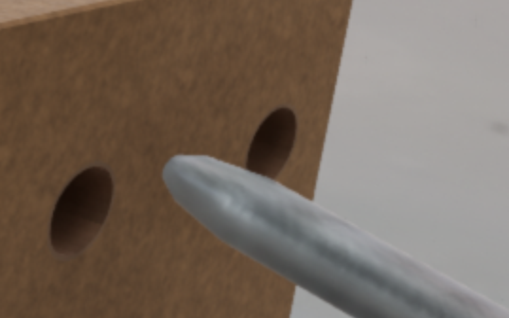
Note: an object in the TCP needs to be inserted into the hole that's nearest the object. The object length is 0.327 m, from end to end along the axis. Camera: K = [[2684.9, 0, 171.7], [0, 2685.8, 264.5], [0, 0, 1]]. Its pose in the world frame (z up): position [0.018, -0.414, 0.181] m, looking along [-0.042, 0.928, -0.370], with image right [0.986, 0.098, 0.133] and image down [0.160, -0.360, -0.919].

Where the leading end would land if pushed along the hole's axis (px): (103, 145)
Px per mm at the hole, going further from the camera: 3.0
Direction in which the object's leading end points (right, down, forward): [-0.79, -0.46, 0.42]
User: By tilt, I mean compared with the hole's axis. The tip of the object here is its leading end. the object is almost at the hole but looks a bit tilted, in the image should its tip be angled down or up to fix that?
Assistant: its tip should be angled down.
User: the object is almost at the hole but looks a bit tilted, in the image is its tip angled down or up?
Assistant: its tip is angled up.
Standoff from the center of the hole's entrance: 12.1 mm
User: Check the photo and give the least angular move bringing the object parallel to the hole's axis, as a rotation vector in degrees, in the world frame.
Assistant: [-4, -8, 5]
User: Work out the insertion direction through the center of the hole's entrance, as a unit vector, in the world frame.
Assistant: [-0.91, 0.41, 0.00]
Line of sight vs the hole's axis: 63°
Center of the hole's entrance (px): (81, 211)
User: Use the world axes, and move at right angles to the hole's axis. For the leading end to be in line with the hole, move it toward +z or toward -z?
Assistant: -z
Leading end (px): (172, 167)
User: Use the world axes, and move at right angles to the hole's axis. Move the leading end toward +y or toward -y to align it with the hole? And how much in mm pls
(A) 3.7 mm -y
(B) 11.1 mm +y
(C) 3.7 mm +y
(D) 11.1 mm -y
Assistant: A
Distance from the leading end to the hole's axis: 10.4 mm
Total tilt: 10°
